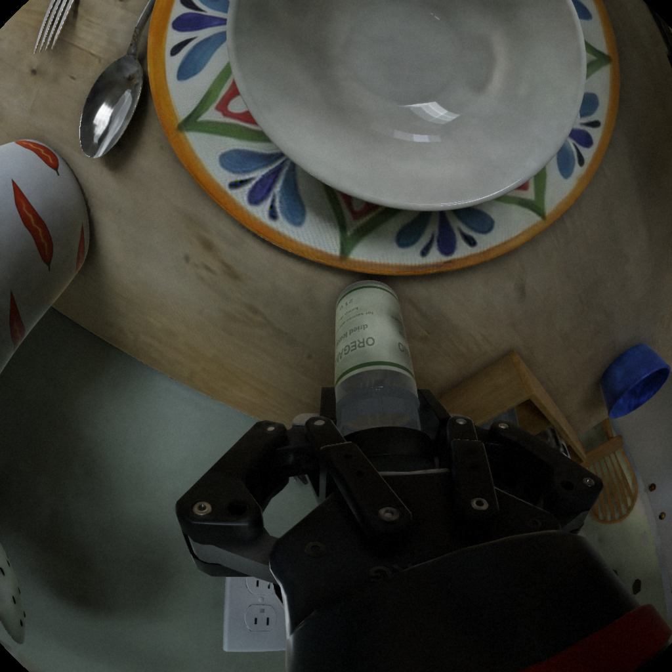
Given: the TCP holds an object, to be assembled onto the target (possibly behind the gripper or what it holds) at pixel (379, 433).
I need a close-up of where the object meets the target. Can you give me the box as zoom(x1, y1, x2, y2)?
zoom(270, 350, 430, 510)
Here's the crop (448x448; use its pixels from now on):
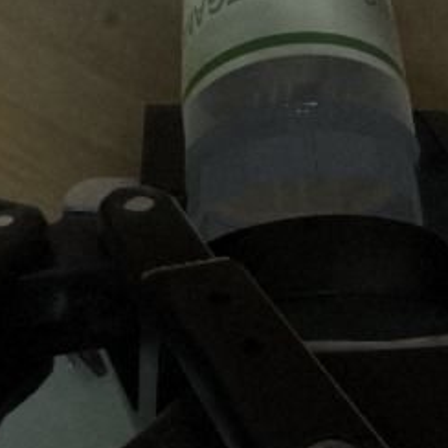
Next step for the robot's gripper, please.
Shift the object 3.0 mm farther from the camera. Then slide it straight on.
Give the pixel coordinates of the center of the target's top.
(306,233)
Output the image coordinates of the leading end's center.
(312,283)
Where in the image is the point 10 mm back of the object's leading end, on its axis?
(316,335)
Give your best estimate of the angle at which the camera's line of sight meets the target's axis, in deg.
62.0°
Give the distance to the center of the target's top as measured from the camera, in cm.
16.5 cm
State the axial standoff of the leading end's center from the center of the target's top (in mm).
11.7 mm
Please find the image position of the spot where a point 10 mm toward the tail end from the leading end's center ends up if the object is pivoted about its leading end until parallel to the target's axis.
(316,335)
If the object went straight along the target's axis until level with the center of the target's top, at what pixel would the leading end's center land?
(306,226)
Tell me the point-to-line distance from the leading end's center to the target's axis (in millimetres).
3.0 mm
